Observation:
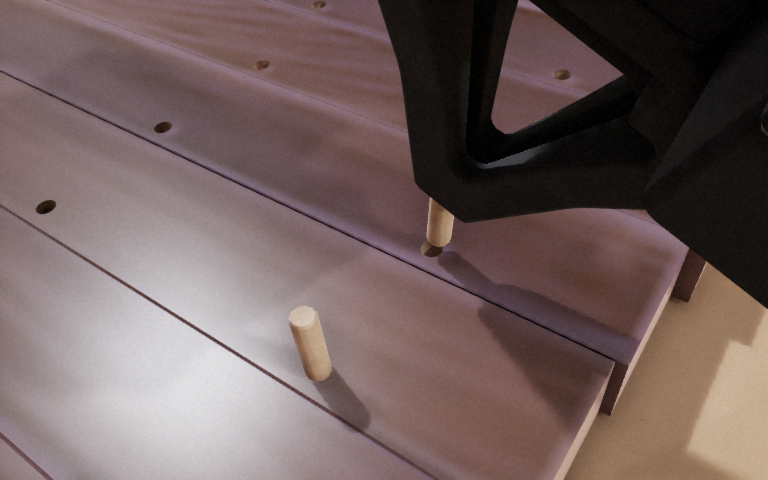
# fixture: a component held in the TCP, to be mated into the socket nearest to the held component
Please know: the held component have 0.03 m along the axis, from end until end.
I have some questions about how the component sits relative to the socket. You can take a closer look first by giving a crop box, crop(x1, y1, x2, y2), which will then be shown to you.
crop(390, 180, 500, 290)
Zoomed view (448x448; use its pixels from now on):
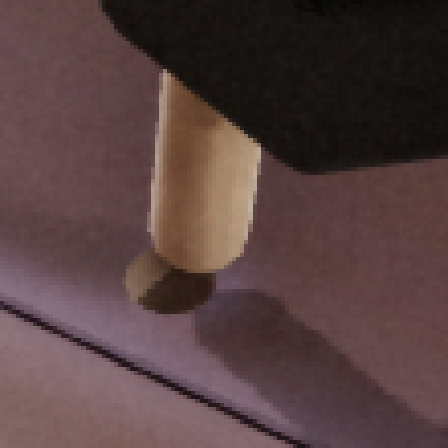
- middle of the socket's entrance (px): [170, 278]
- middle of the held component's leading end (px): [197, 239]
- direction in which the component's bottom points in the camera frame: [0.00, 0.61, 0.80]
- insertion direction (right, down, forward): [0.08, 0.67, 0.74]
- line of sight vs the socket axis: 41°
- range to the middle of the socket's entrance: 15.8 cm
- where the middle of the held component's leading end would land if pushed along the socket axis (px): [199, 287]

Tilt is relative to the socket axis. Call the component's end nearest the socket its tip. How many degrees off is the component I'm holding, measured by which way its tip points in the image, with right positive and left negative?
-5°

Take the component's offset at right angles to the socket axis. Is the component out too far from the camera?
No

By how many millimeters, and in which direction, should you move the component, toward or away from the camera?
0.7 mm away from the camera

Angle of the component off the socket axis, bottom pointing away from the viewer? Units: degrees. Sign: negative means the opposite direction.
4

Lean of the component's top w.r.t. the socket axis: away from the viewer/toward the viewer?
toward

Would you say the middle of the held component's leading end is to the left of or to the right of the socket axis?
right

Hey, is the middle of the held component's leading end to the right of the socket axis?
yes
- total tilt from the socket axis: 7°
